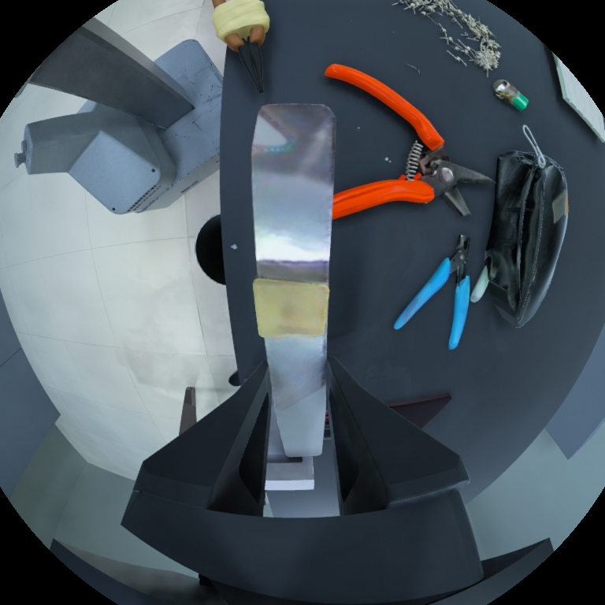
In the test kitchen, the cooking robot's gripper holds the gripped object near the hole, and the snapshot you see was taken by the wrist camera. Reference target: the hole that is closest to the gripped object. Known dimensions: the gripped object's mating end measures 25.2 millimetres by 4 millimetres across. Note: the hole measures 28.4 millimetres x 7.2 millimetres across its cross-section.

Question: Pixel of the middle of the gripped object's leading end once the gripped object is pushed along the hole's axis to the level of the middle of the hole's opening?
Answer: [303, 456]
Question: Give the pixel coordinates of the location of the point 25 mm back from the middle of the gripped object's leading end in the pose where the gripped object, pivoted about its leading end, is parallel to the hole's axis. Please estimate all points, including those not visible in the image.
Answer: [302, 435]
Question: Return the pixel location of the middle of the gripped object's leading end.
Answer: [303, 454]
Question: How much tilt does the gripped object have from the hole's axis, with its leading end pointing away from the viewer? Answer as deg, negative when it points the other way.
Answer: 3
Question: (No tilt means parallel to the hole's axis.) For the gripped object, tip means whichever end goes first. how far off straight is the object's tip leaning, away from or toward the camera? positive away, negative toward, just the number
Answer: +3°
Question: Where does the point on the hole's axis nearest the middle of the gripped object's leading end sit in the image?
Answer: [281, 457]
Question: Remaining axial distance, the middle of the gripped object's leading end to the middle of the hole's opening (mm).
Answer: 2.1 mm
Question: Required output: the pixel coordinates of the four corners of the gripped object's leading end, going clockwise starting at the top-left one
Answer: [287, 452], [318, 451], [319, 456], [287, 457]
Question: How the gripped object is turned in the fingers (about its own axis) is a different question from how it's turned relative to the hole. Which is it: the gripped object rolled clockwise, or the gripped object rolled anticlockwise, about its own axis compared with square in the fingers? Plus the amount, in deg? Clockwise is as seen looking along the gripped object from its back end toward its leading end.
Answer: 0 degrees
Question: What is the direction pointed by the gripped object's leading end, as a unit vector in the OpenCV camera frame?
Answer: [0.02, 0.89, 0.46]
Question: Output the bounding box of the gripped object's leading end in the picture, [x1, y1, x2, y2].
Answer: [287, 451, 319, 457]
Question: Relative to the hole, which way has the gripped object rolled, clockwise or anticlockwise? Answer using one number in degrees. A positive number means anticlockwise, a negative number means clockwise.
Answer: -1
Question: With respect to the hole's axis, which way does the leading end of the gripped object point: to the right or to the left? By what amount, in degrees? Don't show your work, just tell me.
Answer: 1 degree right
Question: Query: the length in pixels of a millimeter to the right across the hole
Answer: 1.4
